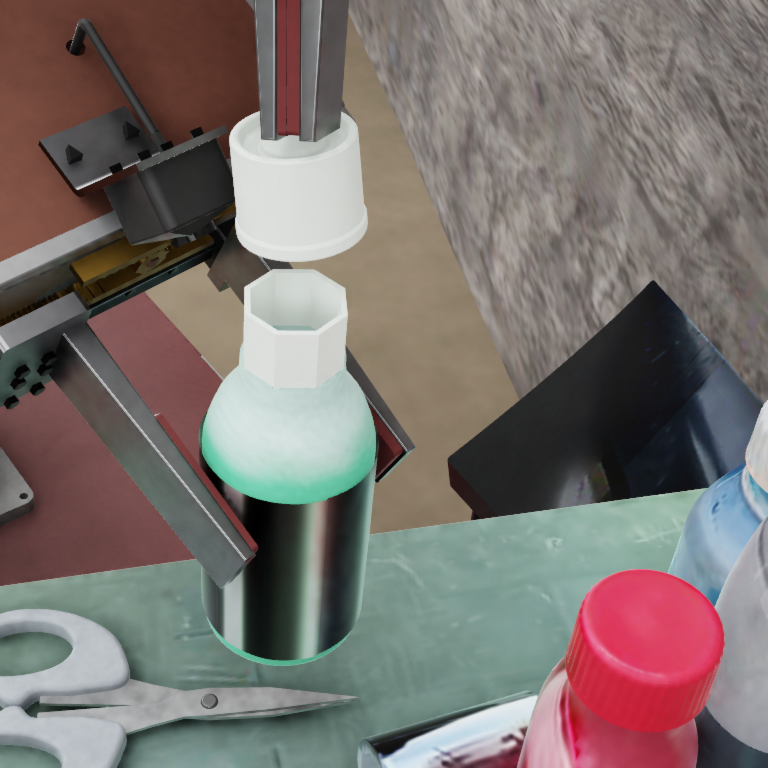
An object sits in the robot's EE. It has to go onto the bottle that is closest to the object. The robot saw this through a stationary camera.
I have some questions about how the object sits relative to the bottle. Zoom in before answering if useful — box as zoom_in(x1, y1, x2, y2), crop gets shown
zoom_in(160, 140, 440, 420)
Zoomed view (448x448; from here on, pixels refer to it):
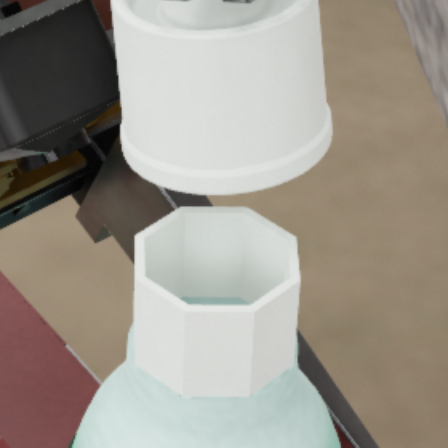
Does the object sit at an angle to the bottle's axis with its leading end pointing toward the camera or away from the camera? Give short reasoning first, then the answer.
If it were straight, the object would be seen about 53° from end-on
It's seen about 60° from end-on
Its rear end leans 60 - 53 = 7° away from the camera, so its leading end points toward the camera
So: toward
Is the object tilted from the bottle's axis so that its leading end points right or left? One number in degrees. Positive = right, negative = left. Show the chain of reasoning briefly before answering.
Leading end at (227, 145)
20 mm back along its center line: (217, 24)
If it were straight, that would be at (232, 32)
The difference has a component of 16.2 px left
At about 7.03 px/mm, that's 16.2 / 7.03 = 2.3 mm
Its rear end leans asin(2.3 / 20) = 7° that way, so its leading end points right
So: 7
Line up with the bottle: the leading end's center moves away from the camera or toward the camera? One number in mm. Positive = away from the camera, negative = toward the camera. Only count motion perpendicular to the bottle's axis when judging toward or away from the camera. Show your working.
Leading end at (227, 145), bottle at (216, 257)
Gap along the axis ≈ 10.7 mm
Pushed straight on, it lands at (225, 202)
Its miss has a component of 55.6 px away from the camera
Scale that way ≈ 4.22 px/mm
Offset = 55.6 / 4.22 = 13.2 mm
So: -13.2
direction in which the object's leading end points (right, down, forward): [0.04, 0.80, 0.60]
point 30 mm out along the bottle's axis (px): (223, 90)
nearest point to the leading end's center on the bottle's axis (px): (219, 200)
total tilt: 9°
